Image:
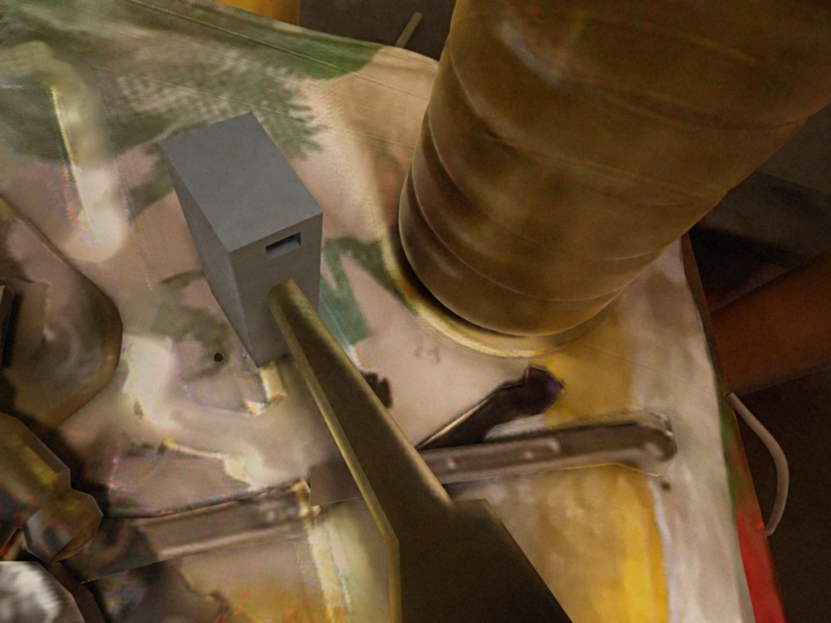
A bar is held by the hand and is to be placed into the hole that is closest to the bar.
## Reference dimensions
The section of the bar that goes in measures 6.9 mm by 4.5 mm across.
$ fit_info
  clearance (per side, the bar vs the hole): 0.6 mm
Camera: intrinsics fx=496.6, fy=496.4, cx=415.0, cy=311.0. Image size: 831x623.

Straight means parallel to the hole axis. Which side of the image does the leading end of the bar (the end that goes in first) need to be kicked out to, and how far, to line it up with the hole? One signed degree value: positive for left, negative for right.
1.5°
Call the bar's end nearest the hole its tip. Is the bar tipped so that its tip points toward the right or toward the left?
Its tip points toward the right.
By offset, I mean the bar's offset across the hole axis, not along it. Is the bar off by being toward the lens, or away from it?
Toward the lens, 8 mm.
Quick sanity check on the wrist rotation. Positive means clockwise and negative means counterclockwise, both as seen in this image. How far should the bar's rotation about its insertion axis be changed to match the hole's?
-15.7°
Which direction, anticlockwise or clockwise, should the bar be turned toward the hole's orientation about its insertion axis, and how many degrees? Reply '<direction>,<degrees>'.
anticlockwise,15.7
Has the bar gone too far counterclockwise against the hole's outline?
No
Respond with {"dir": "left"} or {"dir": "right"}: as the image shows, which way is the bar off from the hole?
{"dir": "left"}
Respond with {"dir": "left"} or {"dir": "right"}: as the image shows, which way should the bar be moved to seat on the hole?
{"dir": "right"}
